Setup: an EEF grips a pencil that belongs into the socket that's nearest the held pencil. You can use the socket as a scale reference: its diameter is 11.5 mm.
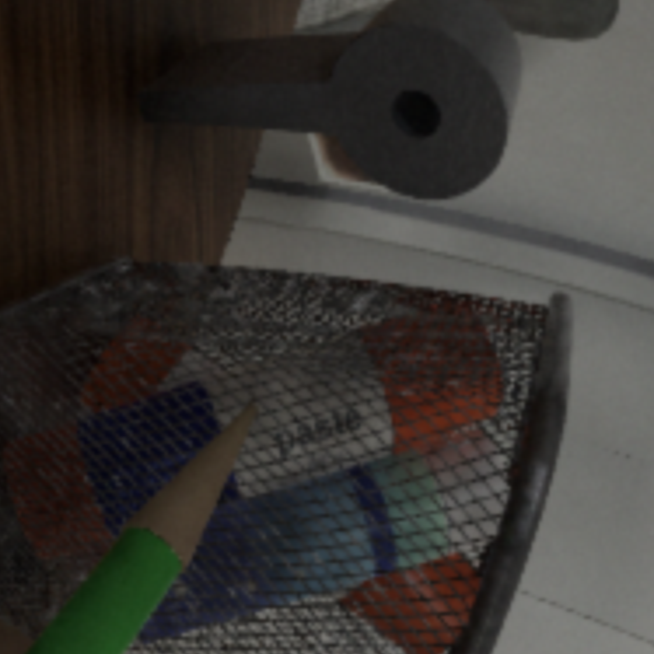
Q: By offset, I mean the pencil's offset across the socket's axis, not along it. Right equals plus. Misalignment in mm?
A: 1.4 mm
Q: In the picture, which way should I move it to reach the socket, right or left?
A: left
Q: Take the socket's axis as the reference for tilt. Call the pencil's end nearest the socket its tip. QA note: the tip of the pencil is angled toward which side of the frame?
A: Right
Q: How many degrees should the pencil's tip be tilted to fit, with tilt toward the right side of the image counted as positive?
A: -3°
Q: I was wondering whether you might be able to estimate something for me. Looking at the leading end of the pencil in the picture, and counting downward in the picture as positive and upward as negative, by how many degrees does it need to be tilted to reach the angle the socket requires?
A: +12°
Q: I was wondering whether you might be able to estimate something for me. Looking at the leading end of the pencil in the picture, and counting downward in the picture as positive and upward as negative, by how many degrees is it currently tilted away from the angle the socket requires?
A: -12°
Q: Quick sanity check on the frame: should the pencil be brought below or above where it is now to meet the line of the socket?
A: Above
